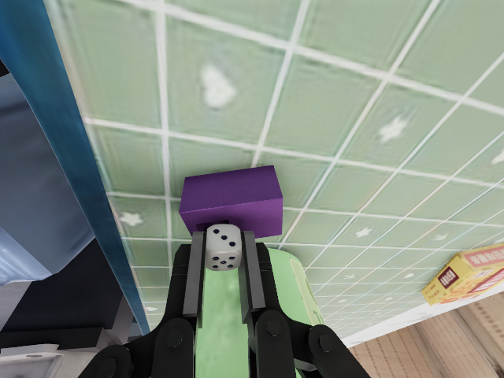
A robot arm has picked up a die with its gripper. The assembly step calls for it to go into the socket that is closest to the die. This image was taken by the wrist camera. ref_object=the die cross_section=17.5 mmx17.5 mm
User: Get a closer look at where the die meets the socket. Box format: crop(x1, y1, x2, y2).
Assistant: crop(170, 190, 270, 290)
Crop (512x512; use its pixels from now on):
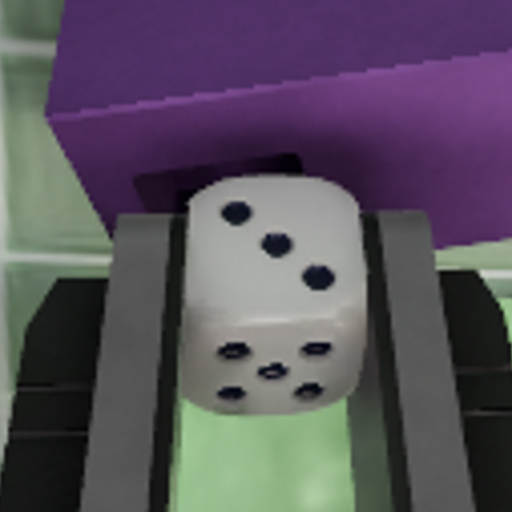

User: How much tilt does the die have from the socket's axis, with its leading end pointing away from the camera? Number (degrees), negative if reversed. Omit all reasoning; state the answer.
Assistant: 3.7

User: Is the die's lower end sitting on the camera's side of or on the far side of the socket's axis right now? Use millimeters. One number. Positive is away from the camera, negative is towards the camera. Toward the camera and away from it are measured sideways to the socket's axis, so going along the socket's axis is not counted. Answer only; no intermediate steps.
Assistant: -4.4

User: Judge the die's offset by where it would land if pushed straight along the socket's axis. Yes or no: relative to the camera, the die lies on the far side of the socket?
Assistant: No

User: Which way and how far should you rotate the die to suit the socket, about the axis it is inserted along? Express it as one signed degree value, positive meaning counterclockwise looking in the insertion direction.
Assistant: +14.2°

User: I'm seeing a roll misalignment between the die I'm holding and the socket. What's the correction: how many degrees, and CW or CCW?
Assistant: 14.2° CCW

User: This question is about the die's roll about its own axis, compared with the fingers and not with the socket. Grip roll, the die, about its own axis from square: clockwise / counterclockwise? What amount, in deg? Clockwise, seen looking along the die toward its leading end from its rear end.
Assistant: 0.5 degrees clockwise

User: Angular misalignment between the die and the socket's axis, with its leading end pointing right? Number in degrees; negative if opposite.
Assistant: -0.5

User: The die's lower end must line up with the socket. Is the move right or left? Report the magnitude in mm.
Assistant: 4.1 mm left

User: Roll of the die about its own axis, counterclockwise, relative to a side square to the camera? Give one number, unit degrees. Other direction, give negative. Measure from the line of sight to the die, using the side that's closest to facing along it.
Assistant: -4.4
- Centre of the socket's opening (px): (231, 211)
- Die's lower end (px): (269, 224)
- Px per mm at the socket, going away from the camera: 5.1
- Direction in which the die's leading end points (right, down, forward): [-0.13, -0.65, 0.75]
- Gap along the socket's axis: 4.8 mm
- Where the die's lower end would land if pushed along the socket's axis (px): (269, 187)
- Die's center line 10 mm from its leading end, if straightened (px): (270, 309)
